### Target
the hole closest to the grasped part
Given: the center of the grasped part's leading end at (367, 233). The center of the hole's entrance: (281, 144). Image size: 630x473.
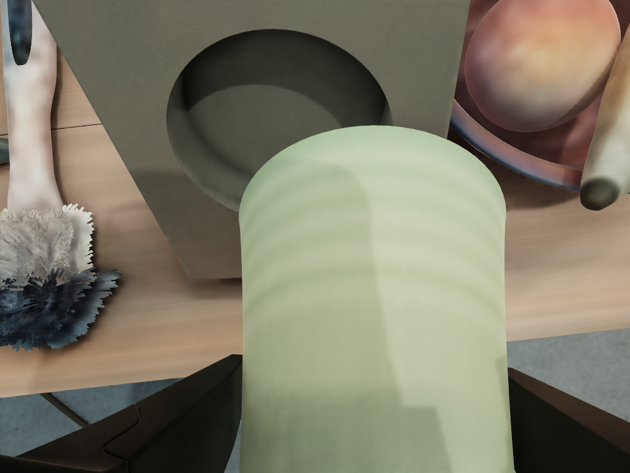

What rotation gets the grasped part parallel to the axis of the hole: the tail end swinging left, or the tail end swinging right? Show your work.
Leading end at (367, 233)
50 mm back along its center line: (370, 395)
If it were straight, that would be at (384, 394)
The difference has a component of 13.8 px left
At about 4.32 px/mm, that's 13.8 / 4.32 = 3.2 mm
Its tail end leans asin(3.2 / 50) = 4° that way, so its leading end points right
=> Right

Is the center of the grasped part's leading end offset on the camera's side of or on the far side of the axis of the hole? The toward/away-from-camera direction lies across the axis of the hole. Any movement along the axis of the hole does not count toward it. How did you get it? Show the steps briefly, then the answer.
Leading end at (367, 233), hole at (281, 144)
Gap along the axis ≈ 38.0 mm
Pushed straight in, it lands at (359, 157)
Its miss has a component of 13.3 px away from the camera
Scale that way ≈ 2.22 px/mm
Offset = 13.3 / 2.22 = 6.0 mm
=> Far side

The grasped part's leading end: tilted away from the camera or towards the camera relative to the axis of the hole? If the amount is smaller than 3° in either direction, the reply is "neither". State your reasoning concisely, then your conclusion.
Leading end at (367, 233)
50 mm back along its center line: (370, 395)
If it were straight, that would be at (384, 394)
The difference has a component of 1.3 px away from the camera
At about 1.65 px/mm, that's 1.3 / 1.65 = 0.8 mm
Its tail end leans asin(0.8 / 50) = 1° that way, so its leading end points towards the camera
=> neither

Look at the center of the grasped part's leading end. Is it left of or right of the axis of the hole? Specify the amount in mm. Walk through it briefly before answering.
Leading end at (367, 233), hole at (281, 144)
Gap along the axis ≈ 38.0 mm
Pushed straight in, it lands at (359, 157)
Its miss has a component of 78.0 px right
Scale that way ≈ 2.71 px/mm
Offset = 78.0 / 2.71 = 28.8 mm
=> 28.8 mm right

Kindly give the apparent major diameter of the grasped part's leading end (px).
264

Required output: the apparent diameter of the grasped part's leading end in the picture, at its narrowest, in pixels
177

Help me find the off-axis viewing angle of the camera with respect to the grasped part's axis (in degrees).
49

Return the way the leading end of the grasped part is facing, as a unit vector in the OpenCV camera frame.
[0.07, -0.76, 0.65]

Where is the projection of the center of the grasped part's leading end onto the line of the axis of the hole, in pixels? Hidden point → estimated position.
(273, 220)
